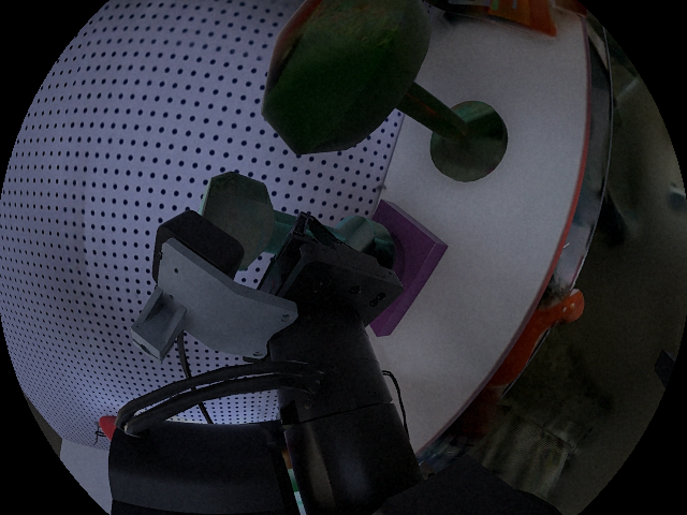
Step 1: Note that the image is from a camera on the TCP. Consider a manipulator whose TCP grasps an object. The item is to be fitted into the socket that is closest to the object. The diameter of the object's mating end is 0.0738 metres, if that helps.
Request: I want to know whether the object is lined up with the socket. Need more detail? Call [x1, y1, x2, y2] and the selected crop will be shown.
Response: [140, 150, 440, 450]
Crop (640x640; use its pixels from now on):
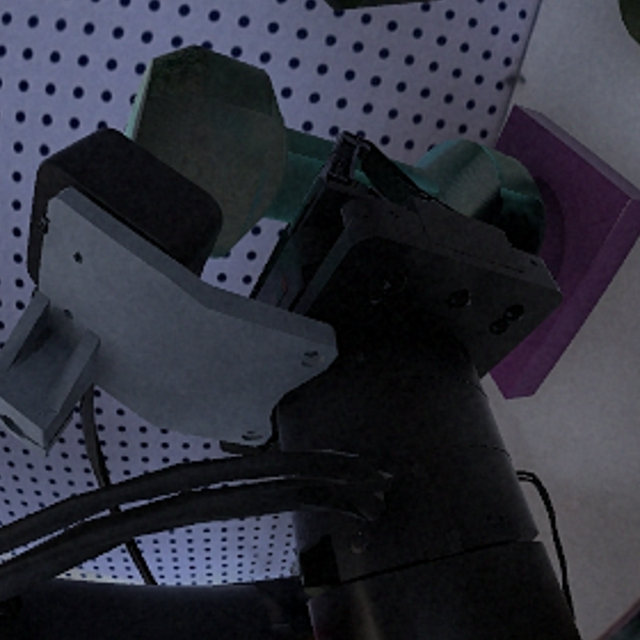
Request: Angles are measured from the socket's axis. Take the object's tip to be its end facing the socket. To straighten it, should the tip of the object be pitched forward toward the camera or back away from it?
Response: The tip should be pitched forward toward the camera.
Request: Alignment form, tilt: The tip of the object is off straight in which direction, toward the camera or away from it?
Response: The tip is off straight by 9.0° away from the camera.
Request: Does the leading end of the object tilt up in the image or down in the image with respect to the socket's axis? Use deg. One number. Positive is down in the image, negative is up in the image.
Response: +4.8
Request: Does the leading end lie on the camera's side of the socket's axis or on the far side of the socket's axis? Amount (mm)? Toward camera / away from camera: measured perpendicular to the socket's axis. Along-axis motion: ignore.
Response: 0 mm
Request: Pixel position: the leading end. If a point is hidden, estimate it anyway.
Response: x=497, y=228
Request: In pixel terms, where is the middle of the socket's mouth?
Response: x=514, y=242
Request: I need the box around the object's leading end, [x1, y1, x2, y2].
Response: [455, 169, 547, 290]
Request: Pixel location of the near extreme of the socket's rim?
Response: x=565, y=249
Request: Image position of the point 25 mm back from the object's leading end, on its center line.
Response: x=464, y=220
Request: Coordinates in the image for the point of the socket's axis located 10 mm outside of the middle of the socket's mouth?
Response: x=500, y=241
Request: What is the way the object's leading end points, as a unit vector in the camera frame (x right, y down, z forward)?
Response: [0.75, 0.17, 0.64]
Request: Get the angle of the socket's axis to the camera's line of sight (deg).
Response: 49.8
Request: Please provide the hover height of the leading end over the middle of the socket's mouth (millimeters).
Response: 13
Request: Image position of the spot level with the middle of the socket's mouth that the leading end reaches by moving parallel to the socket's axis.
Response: x=516, y=231
